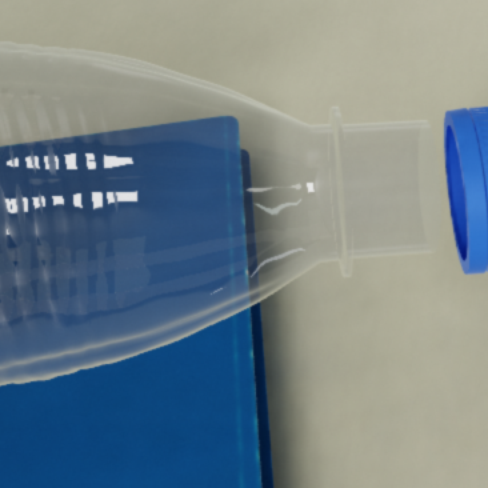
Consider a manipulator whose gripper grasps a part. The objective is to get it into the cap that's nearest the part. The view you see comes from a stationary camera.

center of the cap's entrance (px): (456, 193)
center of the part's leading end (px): (428, 186)
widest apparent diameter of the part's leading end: 133 px
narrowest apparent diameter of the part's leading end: 21 px
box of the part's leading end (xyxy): [418, 120, 441, 252]
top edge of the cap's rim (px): (448, 124)
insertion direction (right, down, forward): [0.99, -0.13, 0.05]
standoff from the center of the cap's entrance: 5.2 mm
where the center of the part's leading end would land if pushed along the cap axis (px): (455, 183)
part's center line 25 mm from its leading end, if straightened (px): (298, 203)
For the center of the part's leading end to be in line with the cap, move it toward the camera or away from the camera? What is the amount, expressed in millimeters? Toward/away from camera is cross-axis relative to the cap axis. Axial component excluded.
Can't tell exactly from this view: probably between 5.0 mm toward and 6.0 mm away. I'd look again from closer, or from another side.
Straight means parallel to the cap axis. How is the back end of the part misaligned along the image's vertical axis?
Tilted up
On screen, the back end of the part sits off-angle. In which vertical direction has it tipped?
Up
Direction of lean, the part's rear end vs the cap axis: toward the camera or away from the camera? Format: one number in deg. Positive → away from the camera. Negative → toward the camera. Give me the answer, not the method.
-5
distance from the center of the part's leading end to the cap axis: 2.1 mm
